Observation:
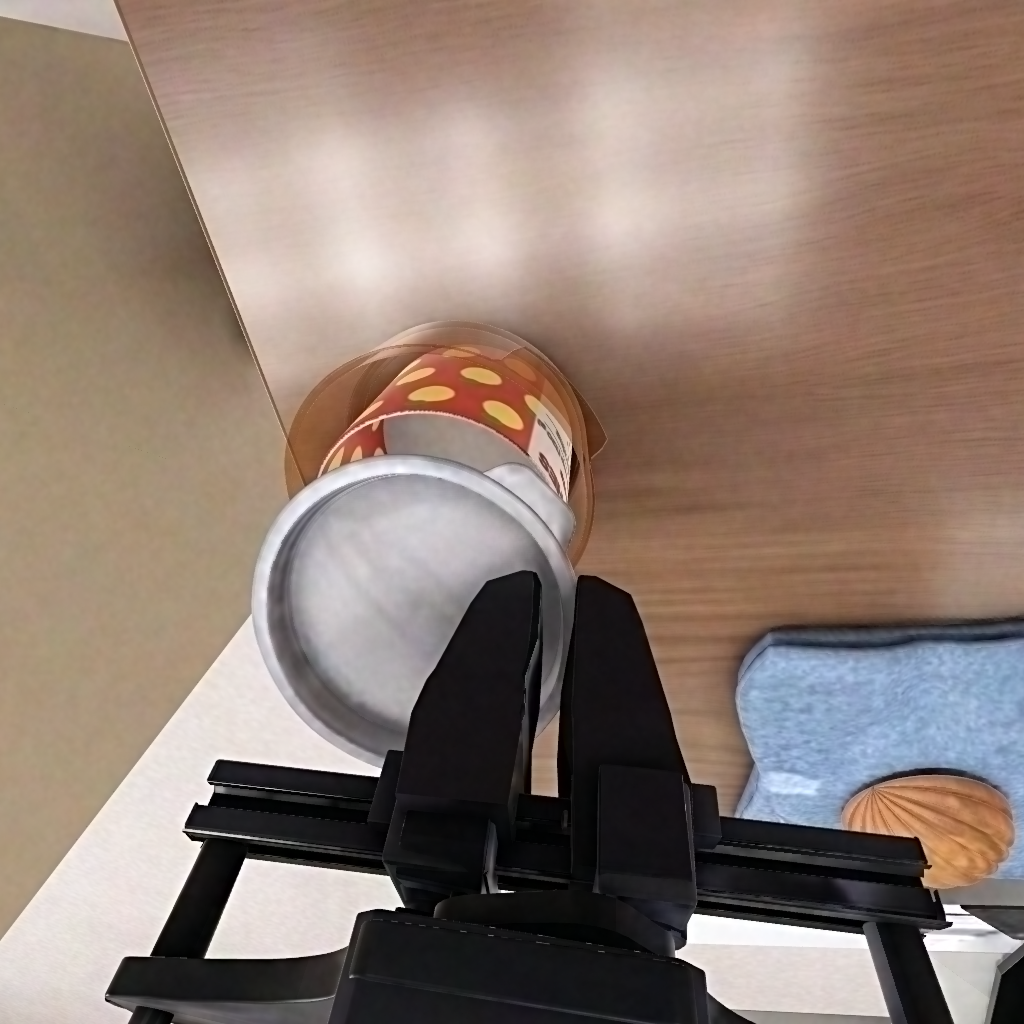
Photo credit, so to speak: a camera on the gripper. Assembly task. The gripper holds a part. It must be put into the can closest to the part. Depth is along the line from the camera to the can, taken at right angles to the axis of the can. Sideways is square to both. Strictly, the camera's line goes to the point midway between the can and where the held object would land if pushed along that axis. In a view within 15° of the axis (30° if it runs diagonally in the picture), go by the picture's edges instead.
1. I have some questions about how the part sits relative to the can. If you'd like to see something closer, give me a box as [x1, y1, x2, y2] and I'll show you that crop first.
[200, 300, 720, 820]
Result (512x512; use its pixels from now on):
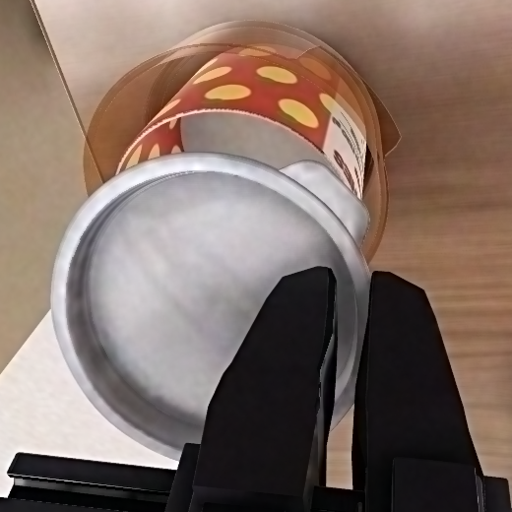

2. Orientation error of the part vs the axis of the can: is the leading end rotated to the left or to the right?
Right

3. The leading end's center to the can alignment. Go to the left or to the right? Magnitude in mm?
4.3 mm left

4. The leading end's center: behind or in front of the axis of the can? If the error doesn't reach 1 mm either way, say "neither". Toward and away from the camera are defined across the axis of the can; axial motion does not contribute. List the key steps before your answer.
Leading end at (220, 305), can at (232, 226)
Gap along the axis ≈ 24.3 mm
Pushed straight in, it lands at (245, 241)
Its miss has a component of 8.7 px away from the viewer
Scale that way ≈ 3.3 px/mm
Offset = 8.7 / 3.3 = 2.6 mm
Final answer: Behind

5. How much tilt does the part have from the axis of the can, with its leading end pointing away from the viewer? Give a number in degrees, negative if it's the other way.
+17

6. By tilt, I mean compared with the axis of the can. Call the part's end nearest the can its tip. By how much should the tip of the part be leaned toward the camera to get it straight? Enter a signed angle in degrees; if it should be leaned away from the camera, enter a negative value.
17°

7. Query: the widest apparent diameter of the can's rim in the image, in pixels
246

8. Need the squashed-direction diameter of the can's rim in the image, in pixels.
199

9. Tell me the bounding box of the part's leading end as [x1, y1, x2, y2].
[89, 166, 358, 429]

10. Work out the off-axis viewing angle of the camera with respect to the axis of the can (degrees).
35

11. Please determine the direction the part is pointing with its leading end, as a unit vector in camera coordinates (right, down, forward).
[0.12, -0.22, 0.97]

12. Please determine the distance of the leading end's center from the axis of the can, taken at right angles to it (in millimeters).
5.0

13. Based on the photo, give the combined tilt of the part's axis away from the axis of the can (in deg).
18
